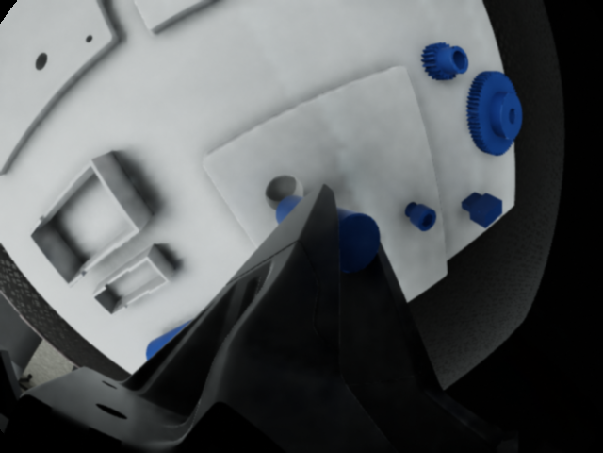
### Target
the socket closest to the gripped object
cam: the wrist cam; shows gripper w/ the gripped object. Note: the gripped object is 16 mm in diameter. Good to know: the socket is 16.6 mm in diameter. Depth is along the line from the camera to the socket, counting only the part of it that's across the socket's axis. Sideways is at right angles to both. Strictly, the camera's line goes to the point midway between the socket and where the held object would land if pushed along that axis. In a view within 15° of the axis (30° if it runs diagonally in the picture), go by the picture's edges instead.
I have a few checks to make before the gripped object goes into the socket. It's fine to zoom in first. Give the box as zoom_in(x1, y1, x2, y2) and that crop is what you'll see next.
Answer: zoom_in(180, 120, 420, 360)
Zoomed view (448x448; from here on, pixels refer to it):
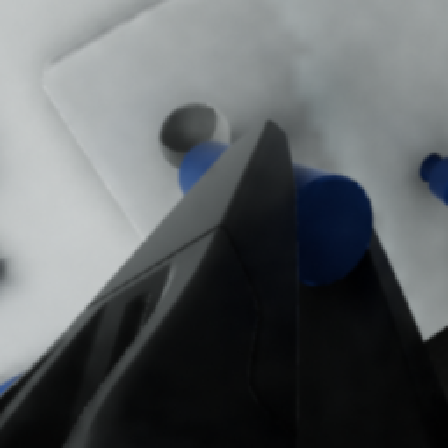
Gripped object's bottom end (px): [211, 175]
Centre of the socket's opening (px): [195, 138]
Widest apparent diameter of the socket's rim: 71 px
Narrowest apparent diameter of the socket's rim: 66 px
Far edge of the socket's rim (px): [211, 166]
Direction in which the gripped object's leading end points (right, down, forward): [-0.36, -0.21, 0.91]
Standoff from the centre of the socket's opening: 6.3 mm
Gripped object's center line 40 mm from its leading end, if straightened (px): [265, 270]
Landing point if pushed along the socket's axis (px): [205, 165]
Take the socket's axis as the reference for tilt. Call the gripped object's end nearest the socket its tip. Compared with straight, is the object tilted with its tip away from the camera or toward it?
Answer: It's tilted with its tip away from the camera.
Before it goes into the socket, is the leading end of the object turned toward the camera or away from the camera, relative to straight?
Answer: away
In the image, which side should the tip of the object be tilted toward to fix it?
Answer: Right
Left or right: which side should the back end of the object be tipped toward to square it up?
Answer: Left
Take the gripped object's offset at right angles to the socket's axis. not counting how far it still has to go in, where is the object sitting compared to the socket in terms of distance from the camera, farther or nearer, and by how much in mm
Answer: farther, 7.5 mm
